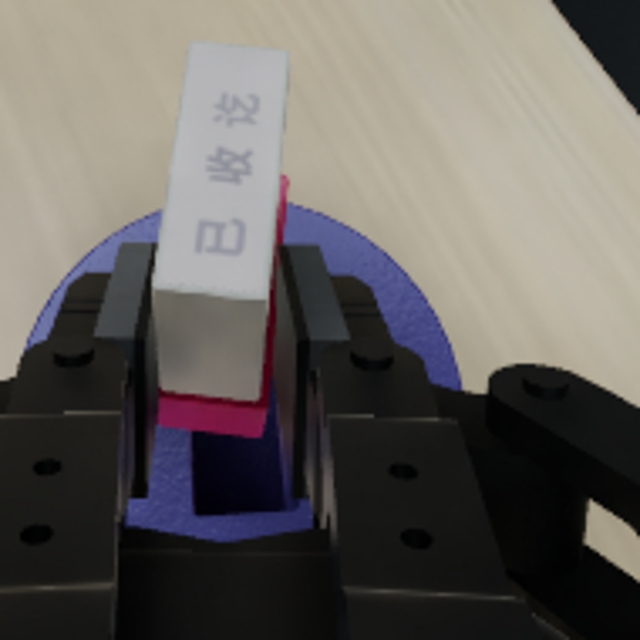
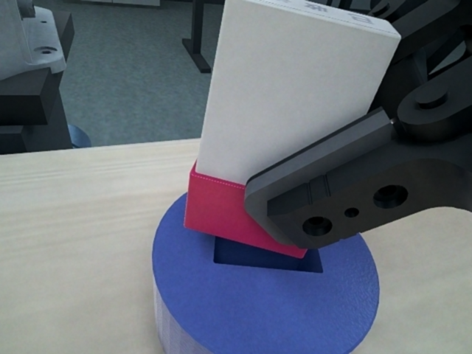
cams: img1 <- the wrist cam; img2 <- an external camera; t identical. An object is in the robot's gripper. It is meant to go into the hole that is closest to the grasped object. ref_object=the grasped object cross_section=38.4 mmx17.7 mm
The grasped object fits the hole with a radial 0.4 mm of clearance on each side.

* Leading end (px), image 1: (221, 320)
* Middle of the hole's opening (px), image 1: (238, 400)
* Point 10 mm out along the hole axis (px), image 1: (239, 385)
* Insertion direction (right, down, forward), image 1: [0.00, 0.50, 0.87]
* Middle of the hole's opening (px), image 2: (267, 246)
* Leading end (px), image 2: (247, 222)
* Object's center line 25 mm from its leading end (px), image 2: (265, 164)
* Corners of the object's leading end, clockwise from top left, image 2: (198, 190), (303, 218), (302, 259), (182, 227)
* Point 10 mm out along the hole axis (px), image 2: (273, 229)
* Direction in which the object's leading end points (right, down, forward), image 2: [-0.18, 0.75, 0.64]
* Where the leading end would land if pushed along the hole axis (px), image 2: (240, 249)
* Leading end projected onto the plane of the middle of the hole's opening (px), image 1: (221, 346)
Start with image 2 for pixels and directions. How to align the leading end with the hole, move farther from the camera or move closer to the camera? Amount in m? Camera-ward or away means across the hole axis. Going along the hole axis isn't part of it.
0.0051 m farther
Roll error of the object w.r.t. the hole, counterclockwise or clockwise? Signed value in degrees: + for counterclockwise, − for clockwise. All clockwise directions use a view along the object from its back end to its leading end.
-10
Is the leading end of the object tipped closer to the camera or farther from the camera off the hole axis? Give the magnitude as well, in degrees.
1° closer
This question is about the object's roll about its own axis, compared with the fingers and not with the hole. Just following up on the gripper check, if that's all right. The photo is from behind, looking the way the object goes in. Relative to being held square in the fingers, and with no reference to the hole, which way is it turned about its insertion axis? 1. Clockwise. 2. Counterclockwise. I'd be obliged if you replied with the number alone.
1
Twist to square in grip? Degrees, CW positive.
-6°
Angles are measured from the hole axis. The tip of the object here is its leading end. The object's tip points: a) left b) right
a
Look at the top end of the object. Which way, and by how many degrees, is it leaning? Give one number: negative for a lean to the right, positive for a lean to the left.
-2°
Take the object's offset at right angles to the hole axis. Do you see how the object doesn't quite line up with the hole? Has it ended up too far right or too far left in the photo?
It's ended up too far left.
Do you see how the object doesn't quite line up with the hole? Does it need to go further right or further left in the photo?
It needs to go further right.
